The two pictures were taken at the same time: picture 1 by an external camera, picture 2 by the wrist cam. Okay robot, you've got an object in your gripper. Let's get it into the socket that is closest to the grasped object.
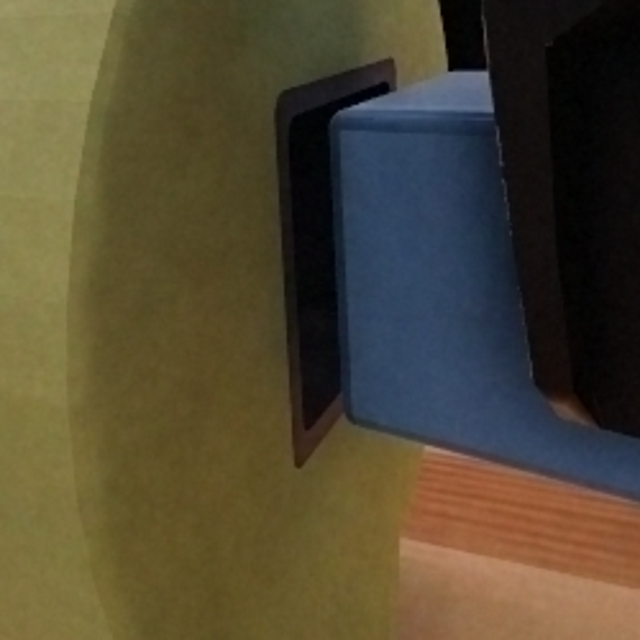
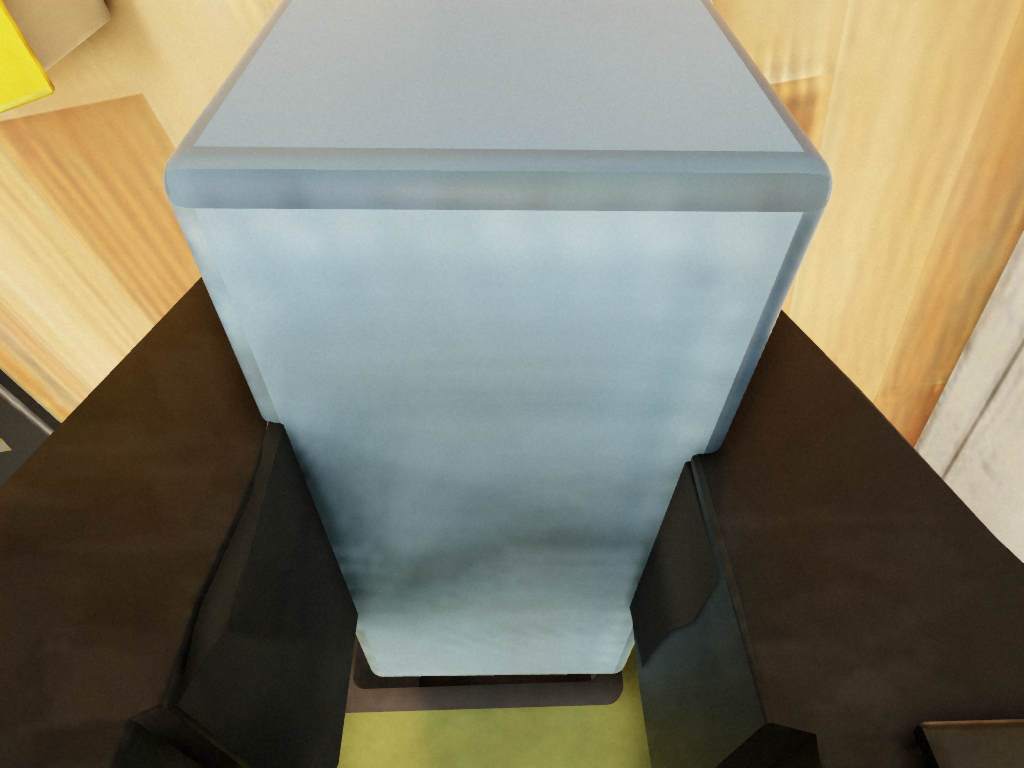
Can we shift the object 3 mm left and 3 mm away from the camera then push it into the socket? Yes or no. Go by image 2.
No. Tilt the object's tail end 6 deg left, pivoting on its leading end. Then make that move, and push it straight in.
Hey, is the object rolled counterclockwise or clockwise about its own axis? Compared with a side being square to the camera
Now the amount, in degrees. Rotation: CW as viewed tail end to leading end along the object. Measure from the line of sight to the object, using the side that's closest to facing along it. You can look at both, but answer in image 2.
Counterclockwise, 1 deg
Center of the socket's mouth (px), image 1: x=352, y=237
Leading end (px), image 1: x=395, y=229
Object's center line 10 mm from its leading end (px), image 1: x=497, y=242
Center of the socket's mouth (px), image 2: x=478, y=565
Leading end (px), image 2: x=498, y=559
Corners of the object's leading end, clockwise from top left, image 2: x=397, y=465, x=596, y=465, x=625, y=678, x=370, y=681
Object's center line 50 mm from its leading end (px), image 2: x=503, y=204
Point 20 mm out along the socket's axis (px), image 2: x=455, y=482
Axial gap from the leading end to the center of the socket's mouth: 6 mm
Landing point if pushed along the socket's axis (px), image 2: x=502, y=579
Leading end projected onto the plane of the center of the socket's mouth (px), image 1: x=340, y=225
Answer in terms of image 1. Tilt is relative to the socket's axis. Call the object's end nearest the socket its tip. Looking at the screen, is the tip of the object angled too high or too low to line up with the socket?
Too high
